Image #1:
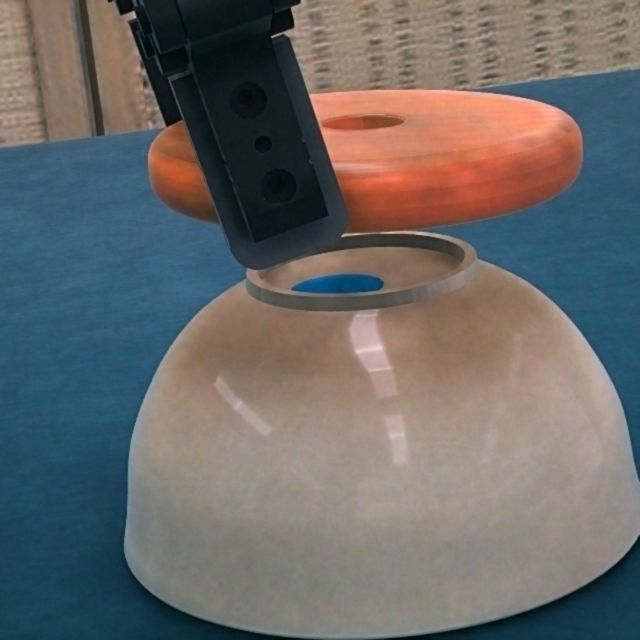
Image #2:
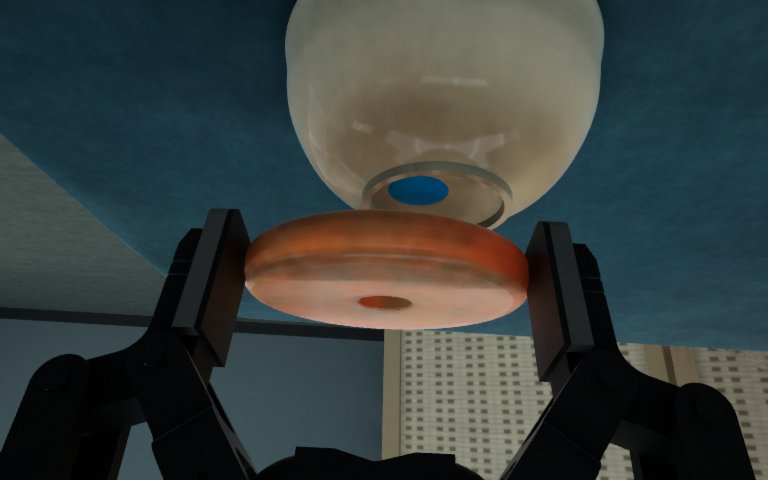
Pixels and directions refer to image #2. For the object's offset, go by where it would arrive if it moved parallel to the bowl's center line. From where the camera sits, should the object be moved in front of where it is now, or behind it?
behind
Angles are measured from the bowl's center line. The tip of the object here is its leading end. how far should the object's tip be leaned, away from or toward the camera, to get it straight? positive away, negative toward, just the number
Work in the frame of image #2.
+2.6°
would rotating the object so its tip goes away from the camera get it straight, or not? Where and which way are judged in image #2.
yes
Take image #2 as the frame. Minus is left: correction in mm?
15.4 mm
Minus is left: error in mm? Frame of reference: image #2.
-15.4 mm
